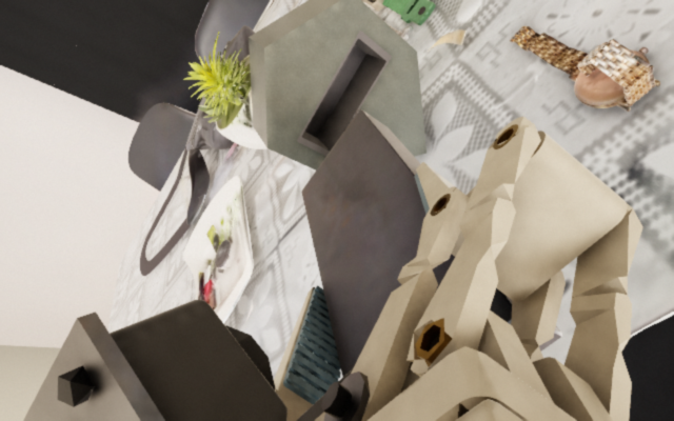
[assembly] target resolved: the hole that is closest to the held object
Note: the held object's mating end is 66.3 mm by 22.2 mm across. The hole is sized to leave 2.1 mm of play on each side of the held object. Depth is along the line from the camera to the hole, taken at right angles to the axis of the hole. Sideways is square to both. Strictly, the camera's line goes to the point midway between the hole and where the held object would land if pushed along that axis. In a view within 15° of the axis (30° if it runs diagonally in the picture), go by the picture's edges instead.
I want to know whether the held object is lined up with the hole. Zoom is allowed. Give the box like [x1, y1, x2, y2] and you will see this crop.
[210, 10, 550, 350]
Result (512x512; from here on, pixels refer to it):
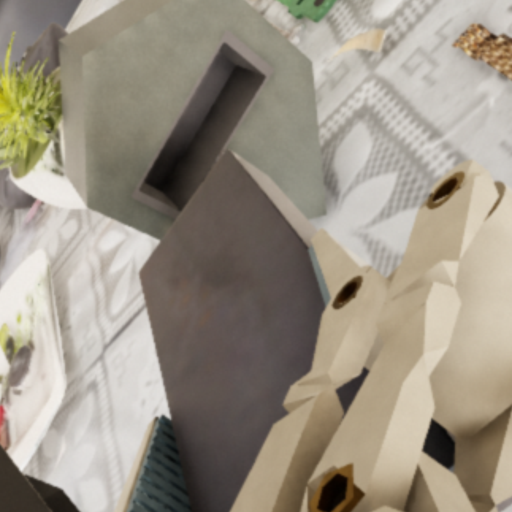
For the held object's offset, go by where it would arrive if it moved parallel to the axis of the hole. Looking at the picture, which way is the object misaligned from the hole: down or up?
Down
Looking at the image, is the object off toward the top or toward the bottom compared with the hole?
It's off toward the bottom of the image.
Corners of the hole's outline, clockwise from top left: [224, 41], [266, 76], [182, 213], [138, 190]
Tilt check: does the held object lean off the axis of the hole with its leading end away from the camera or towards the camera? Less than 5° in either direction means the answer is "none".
Away
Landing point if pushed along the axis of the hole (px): [175, 201]
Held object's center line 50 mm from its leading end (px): [230, 290]
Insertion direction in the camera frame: [-0.40, -0.52, 0.75]
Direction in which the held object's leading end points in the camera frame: [-0.20, -0.57, 0.80]
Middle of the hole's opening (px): [201, 133]
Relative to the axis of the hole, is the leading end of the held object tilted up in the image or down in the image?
Up
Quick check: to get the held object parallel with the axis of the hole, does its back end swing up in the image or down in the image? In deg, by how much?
Up, 9°
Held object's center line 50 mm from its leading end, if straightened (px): [259, 283]
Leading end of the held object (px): [200, 225]
